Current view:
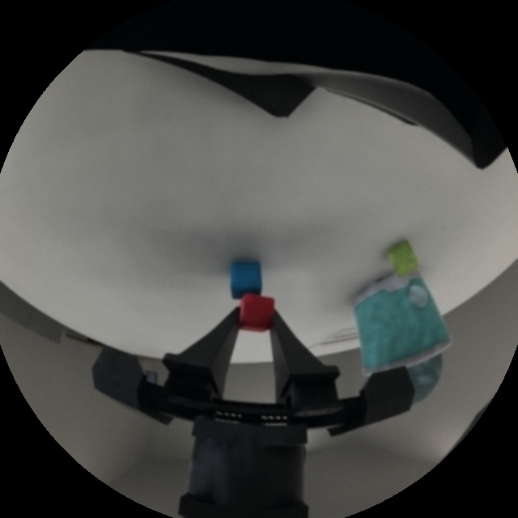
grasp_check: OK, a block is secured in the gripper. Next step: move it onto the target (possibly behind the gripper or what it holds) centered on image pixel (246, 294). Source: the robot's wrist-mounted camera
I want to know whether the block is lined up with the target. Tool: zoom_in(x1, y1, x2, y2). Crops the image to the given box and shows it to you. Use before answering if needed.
zoom_in(210, 260, 310, 360)
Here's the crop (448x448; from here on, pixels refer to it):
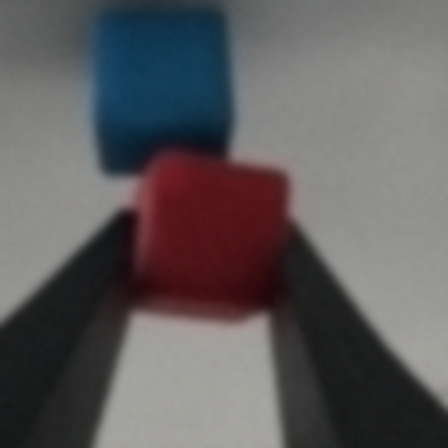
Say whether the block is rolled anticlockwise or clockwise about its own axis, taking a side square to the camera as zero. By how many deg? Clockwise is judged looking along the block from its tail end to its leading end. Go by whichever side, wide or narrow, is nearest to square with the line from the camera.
Clockwise, 14°
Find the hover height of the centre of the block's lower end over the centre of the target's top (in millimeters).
4.8 mm
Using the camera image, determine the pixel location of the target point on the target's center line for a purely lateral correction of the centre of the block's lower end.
[165, 178]
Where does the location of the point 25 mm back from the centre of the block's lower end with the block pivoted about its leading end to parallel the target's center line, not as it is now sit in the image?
[217, 304]
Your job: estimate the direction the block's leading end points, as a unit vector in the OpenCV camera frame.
[0.07, -0.86, 0.50]
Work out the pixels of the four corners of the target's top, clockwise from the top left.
[93, 127], [235, 124], [225, 178], [102, 181]
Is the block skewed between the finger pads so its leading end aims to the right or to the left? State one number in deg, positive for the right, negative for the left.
0
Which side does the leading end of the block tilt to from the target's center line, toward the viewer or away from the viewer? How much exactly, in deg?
Toward, 5°
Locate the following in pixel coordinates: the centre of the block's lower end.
[209, 176]
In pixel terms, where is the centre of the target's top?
[164, 155]
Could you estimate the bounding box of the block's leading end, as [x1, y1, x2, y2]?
[133, 145, 293, 202]
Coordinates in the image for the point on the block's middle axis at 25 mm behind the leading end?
[199, 306]
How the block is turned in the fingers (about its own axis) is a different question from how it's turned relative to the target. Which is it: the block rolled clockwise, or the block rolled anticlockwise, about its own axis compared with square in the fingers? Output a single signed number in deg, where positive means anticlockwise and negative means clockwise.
-15
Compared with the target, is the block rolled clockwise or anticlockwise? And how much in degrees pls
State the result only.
Clockwise, 13°
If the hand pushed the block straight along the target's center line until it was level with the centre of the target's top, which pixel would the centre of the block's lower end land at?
[207, 154]
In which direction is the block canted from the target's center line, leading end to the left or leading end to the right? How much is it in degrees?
Right, 7°
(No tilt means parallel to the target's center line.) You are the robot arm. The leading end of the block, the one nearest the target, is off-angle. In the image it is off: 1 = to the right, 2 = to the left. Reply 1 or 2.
1
